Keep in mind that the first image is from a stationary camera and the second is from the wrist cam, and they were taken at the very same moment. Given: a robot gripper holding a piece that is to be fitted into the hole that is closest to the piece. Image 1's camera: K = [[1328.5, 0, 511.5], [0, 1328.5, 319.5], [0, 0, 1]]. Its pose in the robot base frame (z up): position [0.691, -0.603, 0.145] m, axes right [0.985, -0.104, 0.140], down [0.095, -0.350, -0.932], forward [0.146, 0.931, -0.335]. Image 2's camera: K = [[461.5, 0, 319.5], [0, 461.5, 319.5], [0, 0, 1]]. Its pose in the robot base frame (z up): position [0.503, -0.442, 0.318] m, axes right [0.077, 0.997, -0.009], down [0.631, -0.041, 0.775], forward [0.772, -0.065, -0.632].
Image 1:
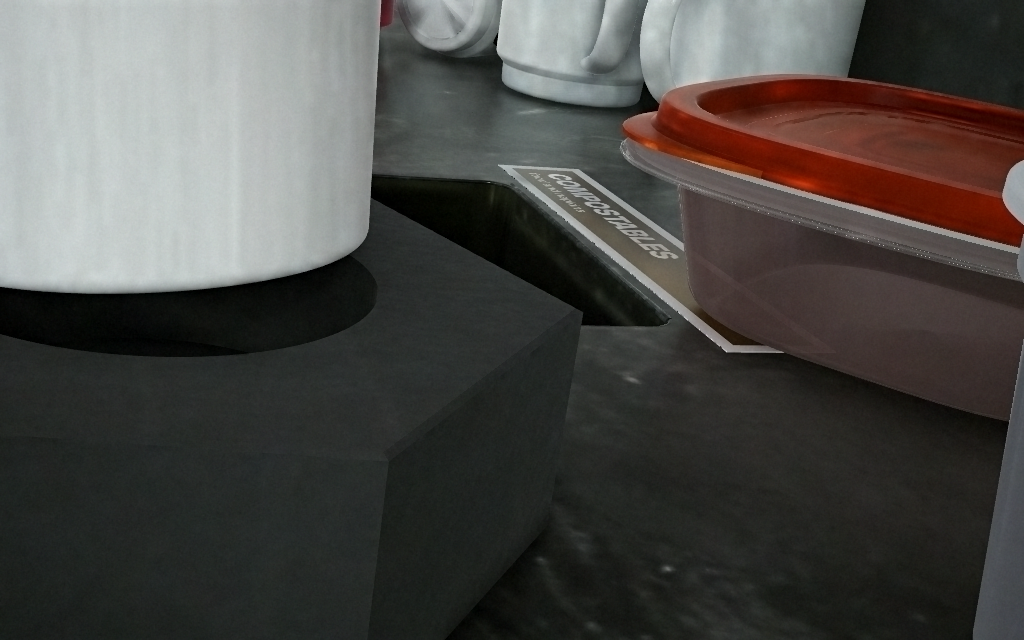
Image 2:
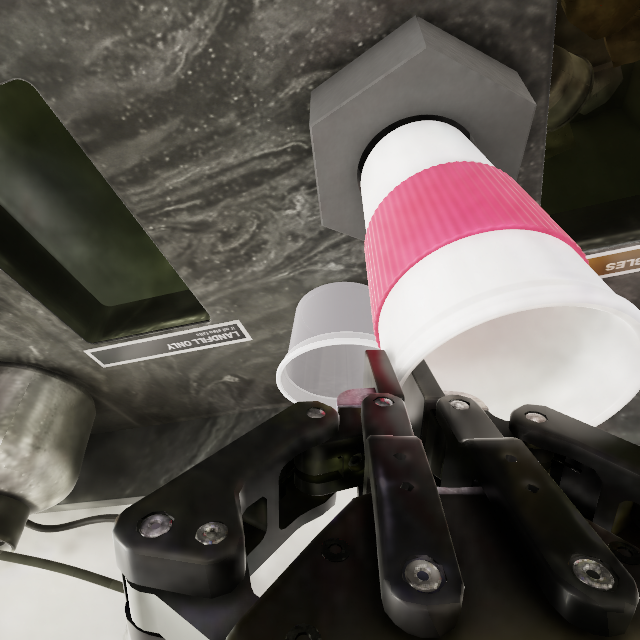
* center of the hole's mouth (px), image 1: (152, 269)
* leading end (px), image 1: (152, 242)
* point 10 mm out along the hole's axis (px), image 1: (155, 209)
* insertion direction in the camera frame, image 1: [-0.14, 0.93, 0.34]
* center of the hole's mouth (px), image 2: (416, 172)
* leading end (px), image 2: (417, 177)
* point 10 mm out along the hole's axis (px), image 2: (418, 182)
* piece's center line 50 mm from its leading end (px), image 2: (437, 222)
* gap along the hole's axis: 4.6 mm
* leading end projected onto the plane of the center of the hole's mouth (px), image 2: (416, 172)
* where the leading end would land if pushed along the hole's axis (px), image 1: (151, 270)
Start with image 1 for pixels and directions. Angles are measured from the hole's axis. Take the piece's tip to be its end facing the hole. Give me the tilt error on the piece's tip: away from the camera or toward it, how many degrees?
Toward the camera, 5°
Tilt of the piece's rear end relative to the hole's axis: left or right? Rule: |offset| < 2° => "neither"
left
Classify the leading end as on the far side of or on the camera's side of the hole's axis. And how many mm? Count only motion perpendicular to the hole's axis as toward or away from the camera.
camera's side, 0.4 mm
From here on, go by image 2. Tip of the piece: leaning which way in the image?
Left
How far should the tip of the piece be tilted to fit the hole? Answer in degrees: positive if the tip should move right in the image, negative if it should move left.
+6°
